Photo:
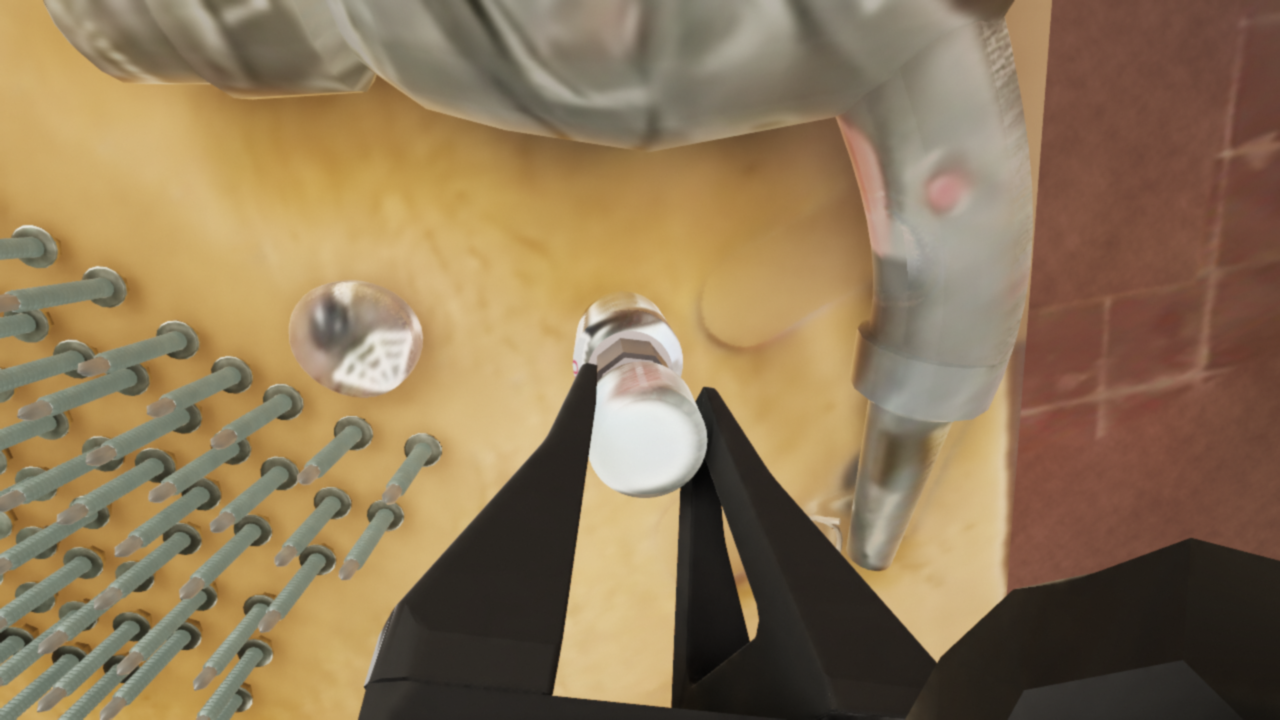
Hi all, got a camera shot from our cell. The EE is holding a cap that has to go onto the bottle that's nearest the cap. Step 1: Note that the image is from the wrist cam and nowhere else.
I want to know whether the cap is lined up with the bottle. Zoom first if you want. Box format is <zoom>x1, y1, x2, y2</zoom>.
<zoom>530, 300, 740, 510</zoom>
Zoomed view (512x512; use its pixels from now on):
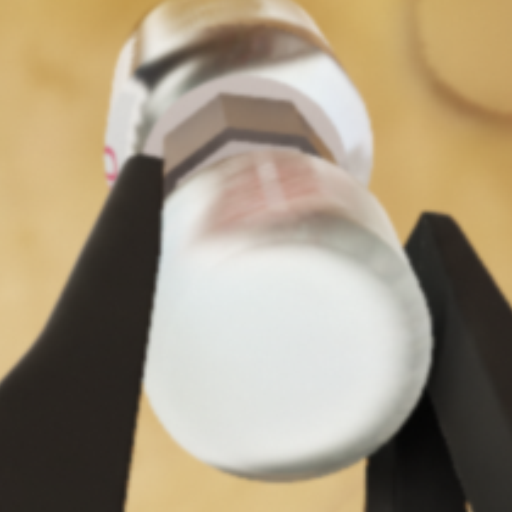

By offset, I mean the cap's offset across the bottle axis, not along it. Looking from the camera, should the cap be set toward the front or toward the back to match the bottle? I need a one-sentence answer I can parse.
It should be set toward the front.

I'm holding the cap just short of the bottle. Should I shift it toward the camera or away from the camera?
I should shift it toward the camera.

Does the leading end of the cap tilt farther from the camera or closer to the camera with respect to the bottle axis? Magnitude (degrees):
0.1° farther

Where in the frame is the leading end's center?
[269, 277]

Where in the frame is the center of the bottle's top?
[253, 222]

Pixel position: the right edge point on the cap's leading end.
[398, 248]

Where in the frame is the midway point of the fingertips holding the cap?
[279, 223]

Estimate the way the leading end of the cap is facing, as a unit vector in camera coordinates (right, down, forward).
[-0.08, -0.26, 0.96]

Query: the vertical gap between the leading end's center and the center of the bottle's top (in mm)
10

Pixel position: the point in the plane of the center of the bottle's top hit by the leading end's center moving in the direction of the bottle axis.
[262, 245]

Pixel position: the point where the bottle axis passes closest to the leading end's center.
[260, 252]
